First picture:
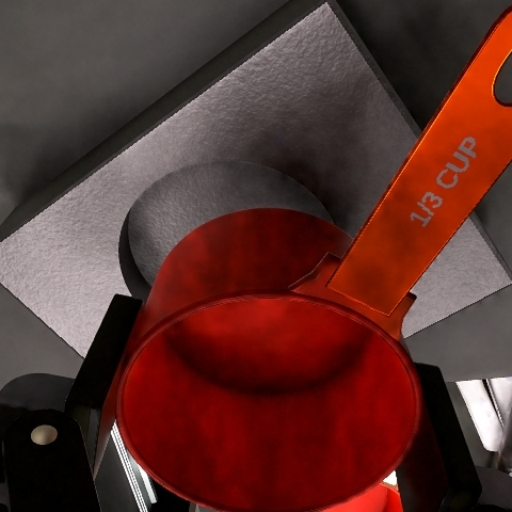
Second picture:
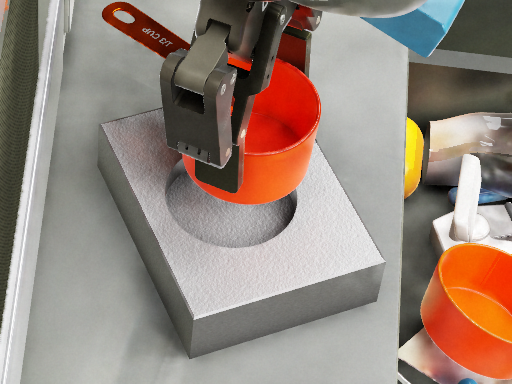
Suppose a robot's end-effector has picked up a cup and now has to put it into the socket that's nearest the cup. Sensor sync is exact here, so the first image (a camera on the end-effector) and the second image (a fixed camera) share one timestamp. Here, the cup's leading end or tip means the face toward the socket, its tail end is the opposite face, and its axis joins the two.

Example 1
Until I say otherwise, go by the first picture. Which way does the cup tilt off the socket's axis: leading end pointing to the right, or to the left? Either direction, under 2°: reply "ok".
ok

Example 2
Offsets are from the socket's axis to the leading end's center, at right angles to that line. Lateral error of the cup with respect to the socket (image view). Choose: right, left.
Right

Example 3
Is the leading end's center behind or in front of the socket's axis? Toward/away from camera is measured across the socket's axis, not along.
behind

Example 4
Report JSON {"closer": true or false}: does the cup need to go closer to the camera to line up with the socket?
{"closer": true}

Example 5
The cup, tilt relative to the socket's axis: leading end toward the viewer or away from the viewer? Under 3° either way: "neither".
neither
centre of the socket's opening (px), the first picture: (229, 262)
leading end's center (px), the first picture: (267, 304)
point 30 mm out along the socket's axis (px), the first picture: (220, 329)
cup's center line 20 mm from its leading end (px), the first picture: (267, 355)
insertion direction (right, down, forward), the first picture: [0.03, -0.46, 0.89]
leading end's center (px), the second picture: (245, 158)
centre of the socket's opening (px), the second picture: (231, 194)
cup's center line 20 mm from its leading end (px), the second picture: (248, 130)
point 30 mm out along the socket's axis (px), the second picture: (236, 154)
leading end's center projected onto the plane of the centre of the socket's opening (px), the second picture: (242, 178)
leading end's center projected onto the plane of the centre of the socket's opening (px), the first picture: (268, 271)
